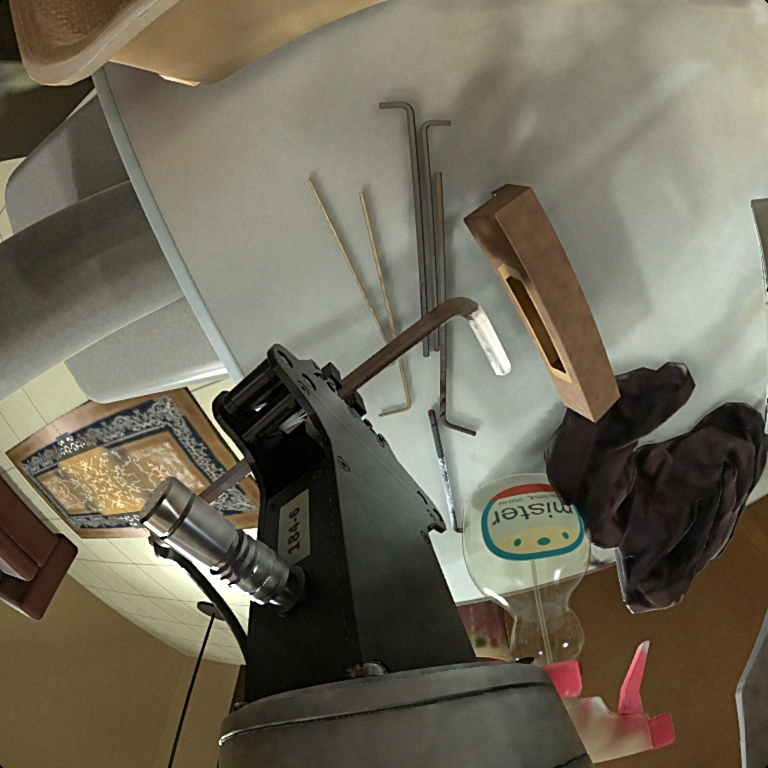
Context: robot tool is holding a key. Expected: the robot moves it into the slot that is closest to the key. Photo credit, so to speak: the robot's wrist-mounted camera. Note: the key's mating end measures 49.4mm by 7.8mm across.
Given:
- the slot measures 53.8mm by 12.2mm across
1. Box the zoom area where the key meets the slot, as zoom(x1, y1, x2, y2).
zoom(360, 220, 620, 480)
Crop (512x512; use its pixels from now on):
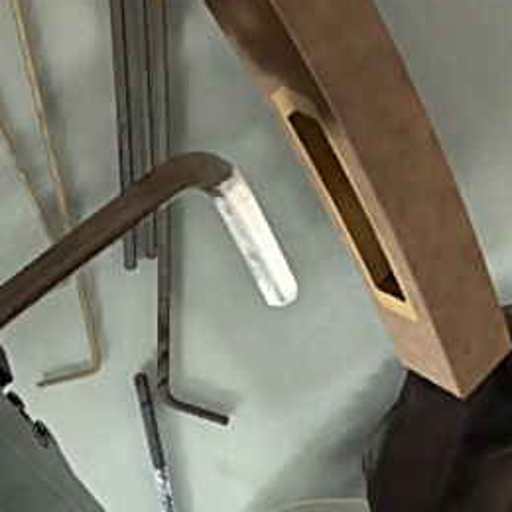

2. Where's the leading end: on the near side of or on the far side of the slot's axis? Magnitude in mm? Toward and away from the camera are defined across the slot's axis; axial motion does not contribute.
Far side, 17.1 mm

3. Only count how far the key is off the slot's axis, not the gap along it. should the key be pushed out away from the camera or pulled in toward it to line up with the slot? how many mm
pulled in toward the camera, 17.1 mm

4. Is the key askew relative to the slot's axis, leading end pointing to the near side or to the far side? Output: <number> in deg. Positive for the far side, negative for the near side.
-6

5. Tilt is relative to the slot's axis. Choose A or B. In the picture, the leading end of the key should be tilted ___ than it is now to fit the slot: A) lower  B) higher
B

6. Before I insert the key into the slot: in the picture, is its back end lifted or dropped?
Lifted

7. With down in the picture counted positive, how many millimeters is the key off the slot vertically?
-13.5 mm

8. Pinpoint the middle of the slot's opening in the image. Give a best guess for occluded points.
(349, 209)

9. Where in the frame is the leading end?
(261, 209)

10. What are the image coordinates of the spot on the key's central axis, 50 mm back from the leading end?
(97, 334)

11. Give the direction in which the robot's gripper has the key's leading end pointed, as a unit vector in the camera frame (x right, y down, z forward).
[0.79, -0.60, -0.11]

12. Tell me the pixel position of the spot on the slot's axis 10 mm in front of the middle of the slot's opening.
(319, 237)

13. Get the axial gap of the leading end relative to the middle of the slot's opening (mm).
10.5 mm

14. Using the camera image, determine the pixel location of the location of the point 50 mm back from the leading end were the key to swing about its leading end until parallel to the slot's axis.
(103, 342)

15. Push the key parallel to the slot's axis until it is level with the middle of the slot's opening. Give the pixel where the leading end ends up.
(291, 183)

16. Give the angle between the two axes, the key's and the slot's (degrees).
7 deg

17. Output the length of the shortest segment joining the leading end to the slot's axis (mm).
21.8 mm
